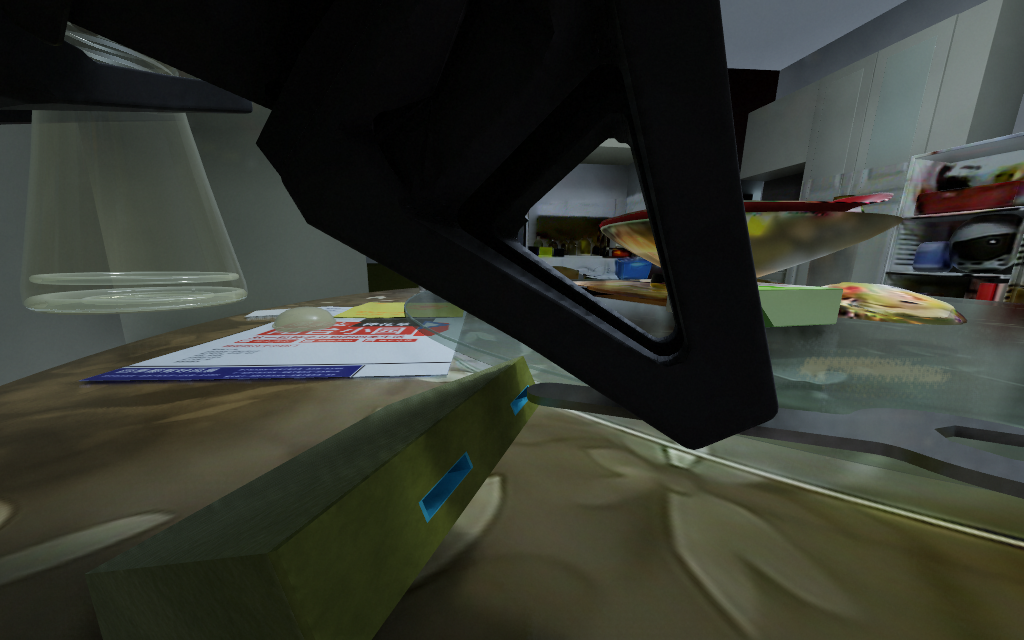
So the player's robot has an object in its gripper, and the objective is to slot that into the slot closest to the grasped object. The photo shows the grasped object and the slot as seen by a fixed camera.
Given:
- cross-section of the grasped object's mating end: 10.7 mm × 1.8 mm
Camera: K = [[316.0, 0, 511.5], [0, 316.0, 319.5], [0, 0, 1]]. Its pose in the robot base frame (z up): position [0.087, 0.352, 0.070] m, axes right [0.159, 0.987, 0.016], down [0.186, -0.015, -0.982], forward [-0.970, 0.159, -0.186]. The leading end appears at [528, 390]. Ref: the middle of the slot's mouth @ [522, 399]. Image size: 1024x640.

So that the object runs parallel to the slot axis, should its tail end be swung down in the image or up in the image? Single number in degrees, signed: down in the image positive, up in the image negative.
-22
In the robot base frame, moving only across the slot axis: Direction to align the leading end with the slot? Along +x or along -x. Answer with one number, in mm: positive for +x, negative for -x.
-4.6
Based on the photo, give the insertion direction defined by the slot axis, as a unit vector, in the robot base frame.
[-0.46, -0.77, -0.44]
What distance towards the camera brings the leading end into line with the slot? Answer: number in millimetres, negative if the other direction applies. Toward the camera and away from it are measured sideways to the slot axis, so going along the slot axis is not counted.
-6.8
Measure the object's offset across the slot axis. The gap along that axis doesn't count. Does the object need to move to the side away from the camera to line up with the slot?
Yes
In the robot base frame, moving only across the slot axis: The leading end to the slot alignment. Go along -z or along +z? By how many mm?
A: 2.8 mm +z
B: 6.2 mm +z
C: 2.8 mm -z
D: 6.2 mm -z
C
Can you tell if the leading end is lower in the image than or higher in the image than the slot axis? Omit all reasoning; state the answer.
higher
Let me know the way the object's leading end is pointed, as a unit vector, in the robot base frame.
[-0.53, -0.84, -0.06]
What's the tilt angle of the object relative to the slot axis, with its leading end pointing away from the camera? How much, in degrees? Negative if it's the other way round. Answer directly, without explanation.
-5
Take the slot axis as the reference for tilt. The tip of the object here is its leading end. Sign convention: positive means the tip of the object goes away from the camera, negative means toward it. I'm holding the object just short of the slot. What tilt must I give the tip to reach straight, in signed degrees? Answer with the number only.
5
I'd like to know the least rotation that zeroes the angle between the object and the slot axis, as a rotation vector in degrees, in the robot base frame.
[19, -12, 2]
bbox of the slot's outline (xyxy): [511, 385, 531, 414]
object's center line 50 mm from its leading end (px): [820, 427]
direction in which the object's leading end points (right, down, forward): [-0.92, -0.03, 0.40]
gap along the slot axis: 5.6 mm
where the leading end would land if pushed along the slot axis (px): [507, 397]
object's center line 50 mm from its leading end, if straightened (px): [799, 306]
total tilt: 23 deg
